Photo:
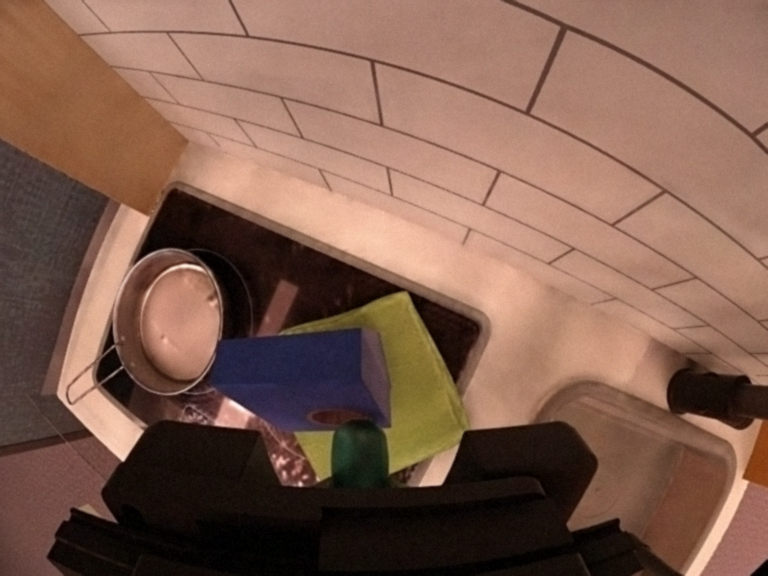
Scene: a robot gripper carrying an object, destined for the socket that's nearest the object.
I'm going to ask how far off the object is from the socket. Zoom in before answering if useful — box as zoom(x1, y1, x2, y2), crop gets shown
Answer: zoom(280, 350, 440, 510)
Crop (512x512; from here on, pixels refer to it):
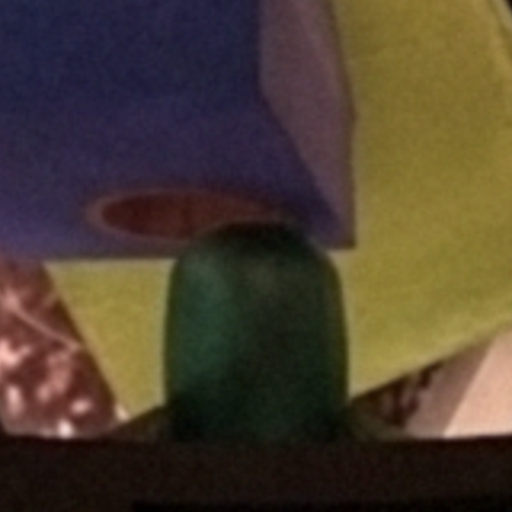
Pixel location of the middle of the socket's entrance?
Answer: (189, 219)
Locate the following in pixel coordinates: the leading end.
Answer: (253, 220)
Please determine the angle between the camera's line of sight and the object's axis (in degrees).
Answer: 74
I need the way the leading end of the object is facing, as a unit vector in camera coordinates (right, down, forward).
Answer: [-0.02, -0.81, 0.59]
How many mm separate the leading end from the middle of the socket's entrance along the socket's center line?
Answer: 0.9 mm
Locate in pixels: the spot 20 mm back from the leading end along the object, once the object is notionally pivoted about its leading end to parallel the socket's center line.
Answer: (254, 352)
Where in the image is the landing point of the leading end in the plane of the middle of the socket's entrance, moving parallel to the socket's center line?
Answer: (253, 214)
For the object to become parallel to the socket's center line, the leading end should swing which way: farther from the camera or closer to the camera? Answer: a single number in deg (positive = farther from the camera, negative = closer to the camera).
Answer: -1
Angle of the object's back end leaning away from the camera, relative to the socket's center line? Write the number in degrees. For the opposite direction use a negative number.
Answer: -1
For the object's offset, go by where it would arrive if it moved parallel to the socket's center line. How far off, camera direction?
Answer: 2.9 mm too close to the camera.
